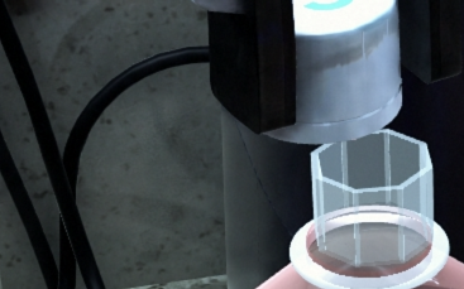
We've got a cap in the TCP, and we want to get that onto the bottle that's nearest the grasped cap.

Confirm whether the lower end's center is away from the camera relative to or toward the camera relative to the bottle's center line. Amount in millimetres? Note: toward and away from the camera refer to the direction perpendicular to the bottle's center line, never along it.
toward, 12.3 mm
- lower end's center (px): (321, 104)
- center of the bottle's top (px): (371, 160)
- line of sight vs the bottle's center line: 58.6°
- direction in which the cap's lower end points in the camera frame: [0.04, 0.82, 0.57]
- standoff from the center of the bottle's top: 20.4 mm
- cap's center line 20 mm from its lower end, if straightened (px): (316, 11)
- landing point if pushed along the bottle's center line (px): (325, 194)
